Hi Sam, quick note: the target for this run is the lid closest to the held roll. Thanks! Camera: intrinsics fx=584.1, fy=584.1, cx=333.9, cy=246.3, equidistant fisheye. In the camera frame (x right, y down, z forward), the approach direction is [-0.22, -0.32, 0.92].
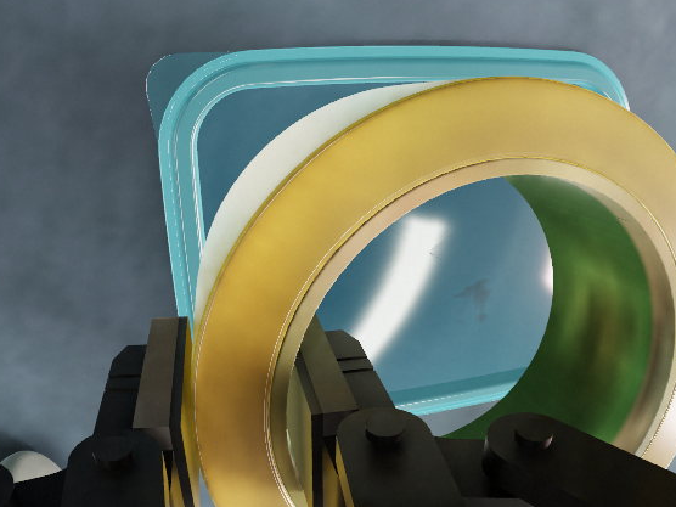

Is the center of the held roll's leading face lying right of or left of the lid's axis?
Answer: left
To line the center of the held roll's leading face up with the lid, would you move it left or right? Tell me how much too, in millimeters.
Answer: 13.5 mm right
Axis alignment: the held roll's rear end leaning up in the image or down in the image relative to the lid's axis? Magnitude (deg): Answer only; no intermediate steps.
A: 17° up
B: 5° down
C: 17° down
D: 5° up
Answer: D
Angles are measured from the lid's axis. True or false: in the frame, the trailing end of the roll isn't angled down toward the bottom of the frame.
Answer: True
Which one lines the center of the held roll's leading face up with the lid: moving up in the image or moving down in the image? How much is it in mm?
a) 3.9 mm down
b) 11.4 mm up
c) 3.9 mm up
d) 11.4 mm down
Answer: c
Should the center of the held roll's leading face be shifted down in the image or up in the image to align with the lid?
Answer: up
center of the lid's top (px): (431, 255)
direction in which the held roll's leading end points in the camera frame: [-0.20, -0.23, 0.95]
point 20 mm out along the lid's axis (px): (460, 280)
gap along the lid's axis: 25.8 mm
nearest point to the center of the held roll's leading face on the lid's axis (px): (469, 289)
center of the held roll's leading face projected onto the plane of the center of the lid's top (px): (386, 271)
